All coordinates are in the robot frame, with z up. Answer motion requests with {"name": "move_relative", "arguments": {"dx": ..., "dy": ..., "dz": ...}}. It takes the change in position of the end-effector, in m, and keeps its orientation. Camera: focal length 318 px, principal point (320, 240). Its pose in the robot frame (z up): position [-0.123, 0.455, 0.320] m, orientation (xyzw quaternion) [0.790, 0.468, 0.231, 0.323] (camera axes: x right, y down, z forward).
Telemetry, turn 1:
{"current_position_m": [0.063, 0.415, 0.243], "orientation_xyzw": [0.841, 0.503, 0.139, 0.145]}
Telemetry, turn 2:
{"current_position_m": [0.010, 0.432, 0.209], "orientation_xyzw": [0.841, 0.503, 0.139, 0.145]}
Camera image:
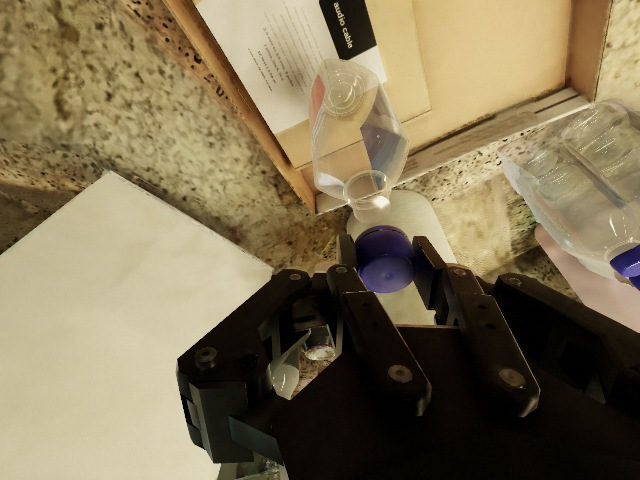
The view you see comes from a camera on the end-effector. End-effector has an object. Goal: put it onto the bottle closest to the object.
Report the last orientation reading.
[0.841, 0.503, 0.139, 0.145]
